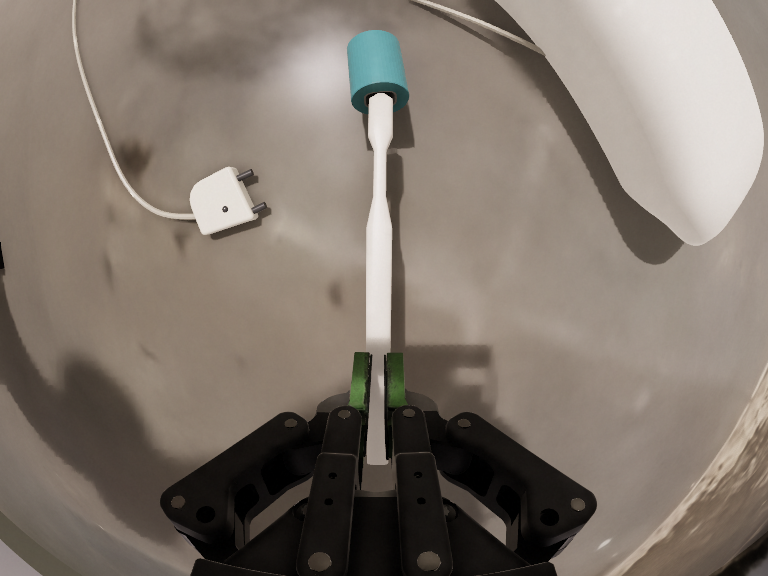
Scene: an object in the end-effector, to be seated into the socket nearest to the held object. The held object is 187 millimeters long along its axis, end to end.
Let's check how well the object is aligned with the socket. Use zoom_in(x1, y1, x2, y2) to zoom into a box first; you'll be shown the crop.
zoom_in(330, 70, 440, 180)
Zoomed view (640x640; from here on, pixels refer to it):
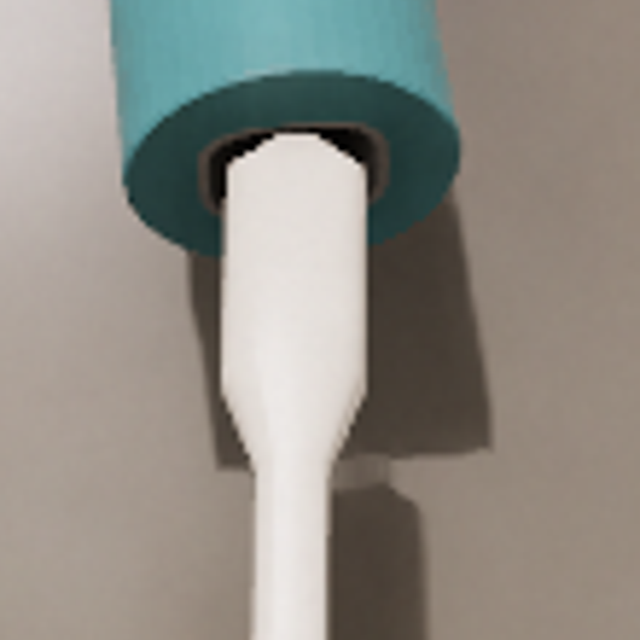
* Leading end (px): (296, 144)
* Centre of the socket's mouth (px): (293, 173)
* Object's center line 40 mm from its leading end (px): (290, 561)
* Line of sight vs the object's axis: 59.6°
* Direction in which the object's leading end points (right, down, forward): [0.01, -1.00, -0.04]
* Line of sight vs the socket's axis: 53.5°
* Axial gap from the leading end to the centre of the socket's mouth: 2.0 mm
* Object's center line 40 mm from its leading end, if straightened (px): (348, 536)
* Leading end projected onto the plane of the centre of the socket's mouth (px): (294, 127)
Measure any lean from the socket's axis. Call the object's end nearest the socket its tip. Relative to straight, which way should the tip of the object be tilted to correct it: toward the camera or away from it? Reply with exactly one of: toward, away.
away
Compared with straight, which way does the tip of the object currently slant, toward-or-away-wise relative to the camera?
Toward the camera
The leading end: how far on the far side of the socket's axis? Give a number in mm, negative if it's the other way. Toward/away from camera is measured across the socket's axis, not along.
-7.1
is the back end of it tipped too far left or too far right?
left
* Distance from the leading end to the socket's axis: 7.1 mm
